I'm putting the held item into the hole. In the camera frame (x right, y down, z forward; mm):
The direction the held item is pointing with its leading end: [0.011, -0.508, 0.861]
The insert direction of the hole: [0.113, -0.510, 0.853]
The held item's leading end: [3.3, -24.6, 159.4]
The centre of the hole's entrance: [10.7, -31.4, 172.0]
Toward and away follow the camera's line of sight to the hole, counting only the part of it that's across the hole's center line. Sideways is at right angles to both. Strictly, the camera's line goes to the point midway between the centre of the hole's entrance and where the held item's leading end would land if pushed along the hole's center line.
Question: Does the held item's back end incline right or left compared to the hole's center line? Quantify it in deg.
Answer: Right, 6°
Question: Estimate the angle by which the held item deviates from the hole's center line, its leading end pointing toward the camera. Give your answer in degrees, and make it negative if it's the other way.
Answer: -1
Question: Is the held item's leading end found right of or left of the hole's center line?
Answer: Left
